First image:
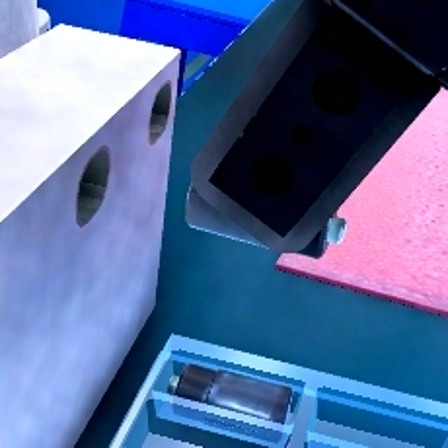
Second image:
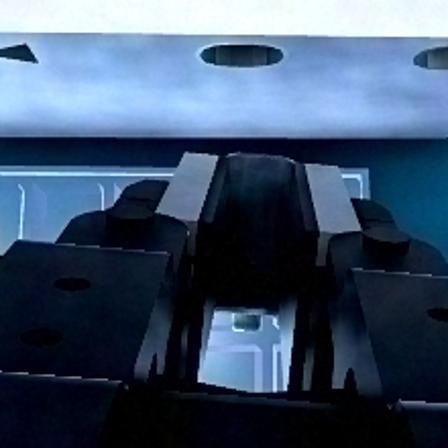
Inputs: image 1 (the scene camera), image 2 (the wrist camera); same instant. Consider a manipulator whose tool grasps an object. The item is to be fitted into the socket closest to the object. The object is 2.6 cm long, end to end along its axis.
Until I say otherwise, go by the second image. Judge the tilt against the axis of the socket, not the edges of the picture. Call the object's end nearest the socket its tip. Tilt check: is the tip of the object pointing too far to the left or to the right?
right

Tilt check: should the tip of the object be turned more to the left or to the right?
left

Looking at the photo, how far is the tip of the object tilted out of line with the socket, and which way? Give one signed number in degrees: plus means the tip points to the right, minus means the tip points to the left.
5.5°

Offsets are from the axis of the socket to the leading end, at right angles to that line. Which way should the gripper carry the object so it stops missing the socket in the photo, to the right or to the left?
It should carry it to the left.

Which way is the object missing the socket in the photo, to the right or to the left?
It's missing it to the right.

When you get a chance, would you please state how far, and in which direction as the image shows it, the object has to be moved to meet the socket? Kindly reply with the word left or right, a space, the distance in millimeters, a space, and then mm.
left 2.9 mm

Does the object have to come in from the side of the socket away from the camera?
No
